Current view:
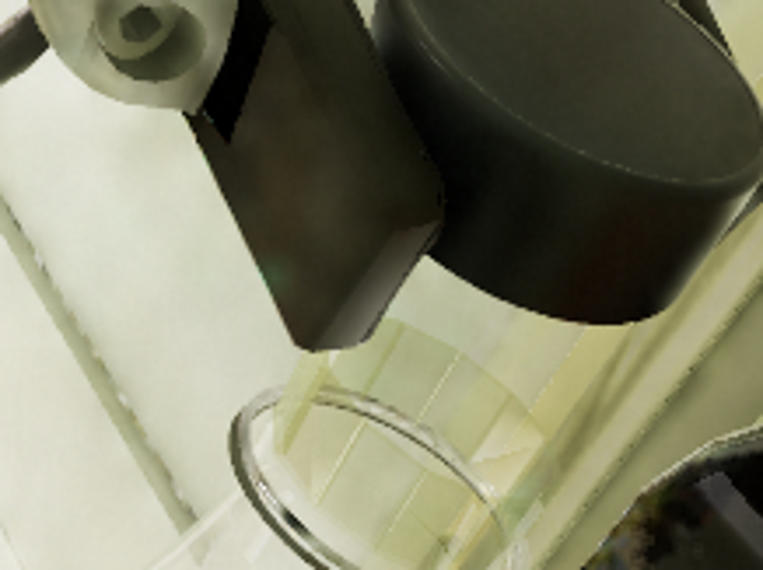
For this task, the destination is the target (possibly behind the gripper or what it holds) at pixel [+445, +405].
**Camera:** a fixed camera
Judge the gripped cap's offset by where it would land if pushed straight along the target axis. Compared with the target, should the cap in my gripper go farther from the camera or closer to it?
It should go closer to the camera.
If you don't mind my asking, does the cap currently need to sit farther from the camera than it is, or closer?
closer
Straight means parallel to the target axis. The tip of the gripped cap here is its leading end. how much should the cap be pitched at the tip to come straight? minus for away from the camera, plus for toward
+13°
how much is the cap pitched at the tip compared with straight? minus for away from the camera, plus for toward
-13°
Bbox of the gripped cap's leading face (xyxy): [346, 74, 684, 331]
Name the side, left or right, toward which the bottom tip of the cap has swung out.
right
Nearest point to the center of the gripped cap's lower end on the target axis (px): x=555, y=228
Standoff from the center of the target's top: 22.3 mm
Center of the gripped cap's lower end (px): x=522, y=196
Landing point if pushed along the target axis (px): x=417, y=375
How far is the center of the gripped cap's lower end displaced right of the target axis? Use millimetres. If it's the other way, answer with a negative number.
-4.5
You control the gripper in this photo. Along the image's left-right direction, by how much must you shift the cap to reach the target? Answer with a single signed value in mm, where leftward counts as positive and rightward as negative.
-4.5 mm
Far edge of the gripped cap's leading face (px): x=567, y=120
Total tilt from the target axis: 14°
